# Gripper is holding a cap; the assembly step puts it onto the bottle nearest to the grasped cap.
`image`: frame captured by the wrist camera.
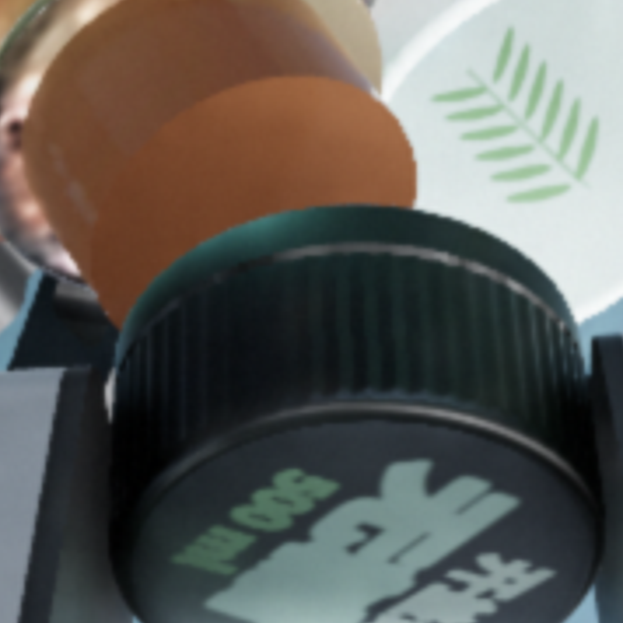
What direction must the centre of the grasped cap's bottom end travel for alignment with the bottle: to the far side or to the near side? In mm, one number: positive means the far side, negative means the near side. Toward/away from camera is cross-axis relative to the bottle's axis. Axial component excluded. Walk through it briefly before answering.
Leading end at (351, 368), bottle at (259, 225)
Gap along the axis ≈ 16.5 mm
Pushed straight on, it lands at (262, 227)
Its miss has a component of 3.2 px to the far side
Scale that way ≈ 10.29 px/mm
Offset = 3.2 / 10.29 = 0.3 mm
=> -0.3
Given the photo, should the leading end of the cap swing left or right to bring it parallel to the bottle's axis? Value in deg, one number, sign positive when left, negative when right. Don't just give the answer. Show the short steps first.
Leading end at (351, 368)
10 mm back along its center line: (354, 488)
If it were straight, that would be at (413, 465)
The difference has a component of 62.1 px left
At about 16.15 px/mm, that's 62.1 / 16.15 = 3.8 mm
Its rear end leans asin(3.8 / 10) = 22° that way, so its leading end points right
=> 22
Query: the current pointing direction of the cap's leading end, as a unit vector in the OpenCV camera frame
[-0.09, -0.66, 0.75]
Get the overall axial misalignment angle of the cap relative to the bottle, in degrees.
23
